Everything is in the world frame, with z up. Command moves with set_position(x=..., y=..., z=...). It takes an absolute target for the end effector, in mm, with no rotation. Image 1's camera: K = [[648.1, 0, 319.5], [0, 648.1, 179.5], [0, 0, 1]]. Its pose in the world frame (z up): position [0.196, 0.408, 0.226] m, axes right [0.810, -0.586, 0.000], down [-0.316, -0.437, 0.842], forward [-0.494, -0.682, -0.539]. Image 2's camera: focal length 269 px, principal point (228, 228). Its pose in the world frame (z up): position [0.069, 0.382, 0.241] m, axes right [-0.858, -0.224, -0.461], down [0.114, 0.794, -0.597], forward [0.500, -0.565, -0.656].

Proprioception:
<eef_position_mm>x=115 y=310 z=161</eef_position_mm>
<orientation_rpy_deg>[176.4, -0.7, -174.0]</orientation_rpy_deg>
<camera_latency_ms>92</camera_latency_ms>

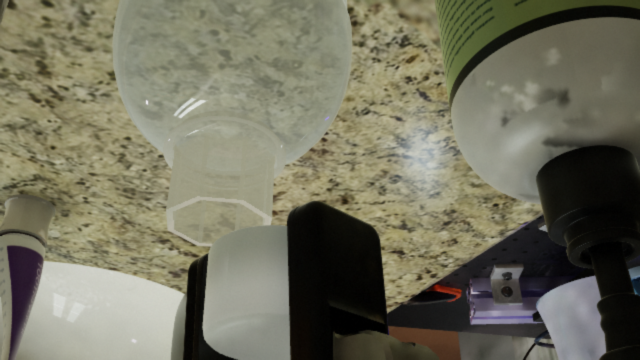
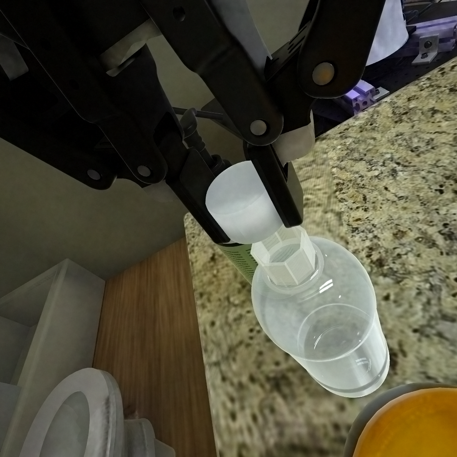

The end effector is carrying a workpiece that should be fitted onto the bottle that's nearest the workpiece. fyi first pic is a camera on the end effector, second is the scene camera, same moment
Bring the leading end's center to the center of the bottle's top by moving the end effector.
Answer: set_position(x=106, y=320, z=155)
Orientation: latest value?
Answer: [176.4, -0.7, -174.0]
